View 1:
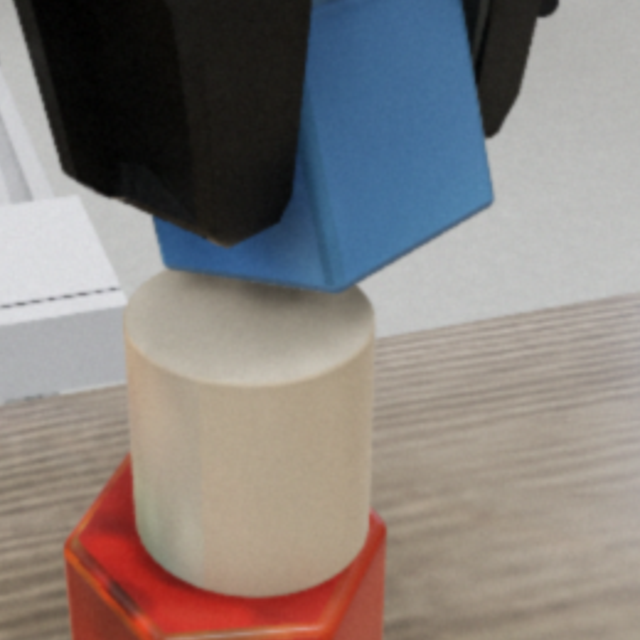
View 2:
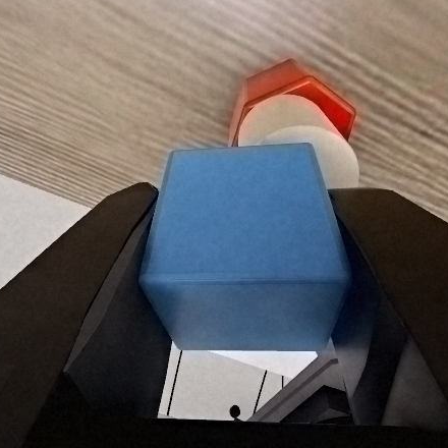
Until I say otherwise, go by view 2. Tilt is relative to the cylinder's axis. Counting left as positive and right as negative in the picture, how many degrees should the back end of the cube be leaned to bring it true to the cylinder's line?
-1.9°
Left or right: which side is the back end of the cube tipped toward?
Left
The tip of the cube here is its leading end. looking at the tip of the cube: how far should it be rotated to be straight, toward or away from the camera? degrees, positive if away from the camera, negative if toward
+14.4°
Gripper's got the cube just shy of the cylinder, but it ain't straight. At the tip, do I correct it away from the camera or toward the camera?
Away
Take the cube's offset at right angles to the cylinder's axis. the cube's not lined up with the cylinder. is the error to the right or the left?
to the left
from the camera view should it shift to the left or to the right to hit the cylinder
to the right
